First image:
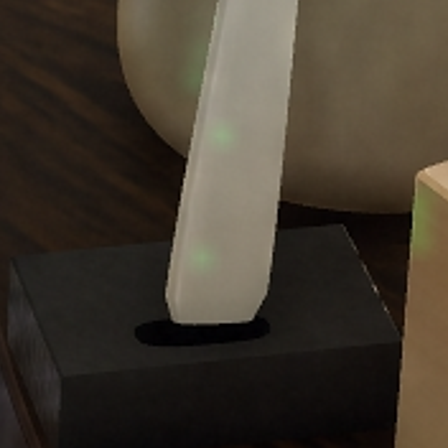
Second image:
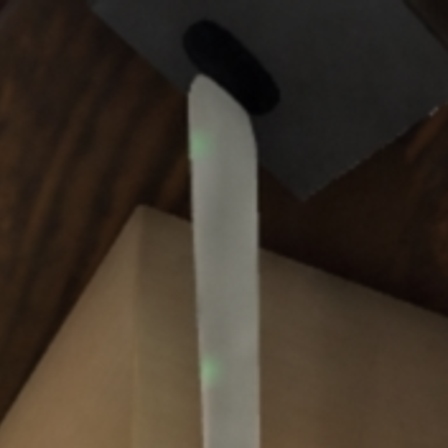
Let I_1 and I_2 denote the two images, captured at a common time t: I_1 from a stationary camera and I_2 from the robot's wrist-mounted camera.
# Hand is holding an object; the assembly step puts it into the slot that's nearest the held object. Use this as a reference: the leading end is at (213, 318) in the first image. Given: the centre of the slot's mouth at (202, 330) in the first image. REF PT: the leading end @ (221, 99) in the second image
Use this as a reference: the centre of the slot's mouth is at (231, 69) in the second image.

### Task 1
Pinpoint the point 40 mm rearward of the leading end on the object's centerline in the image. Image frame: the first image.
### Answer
(246, 80)
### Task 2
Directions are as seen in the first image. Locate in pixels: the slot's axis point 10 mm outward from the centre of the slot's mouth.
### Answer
(205, 271)
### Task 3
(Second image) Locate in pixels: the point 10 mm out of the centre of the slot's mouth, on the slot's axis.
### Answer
(232, 115)
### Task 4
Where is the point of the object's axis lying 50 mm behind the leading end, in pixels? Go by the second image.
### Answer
(229, 371)
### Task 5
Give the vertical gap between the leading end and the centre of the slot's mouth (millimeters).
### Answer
3.6 mm
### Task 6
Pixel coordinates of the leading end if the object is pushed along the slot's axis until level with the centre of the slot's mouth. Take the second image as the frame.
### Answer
(221, 82)
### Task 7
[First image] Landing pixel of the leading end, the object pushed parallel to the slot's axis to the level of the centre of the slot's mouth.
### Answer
(211, 339)
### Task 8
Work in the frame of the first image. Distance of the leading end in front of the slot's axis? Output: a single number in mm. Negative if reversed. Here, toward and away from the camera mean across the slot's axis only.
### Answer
2.3
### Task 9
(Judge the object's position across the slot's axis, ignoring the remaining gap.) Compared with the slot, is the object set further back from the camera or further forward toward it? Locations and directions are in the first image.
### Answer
Further forward
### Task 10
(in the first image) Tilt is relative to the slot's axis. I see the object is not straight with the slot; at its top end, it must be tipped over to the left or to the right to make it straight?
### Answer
It must be tipped to the left.
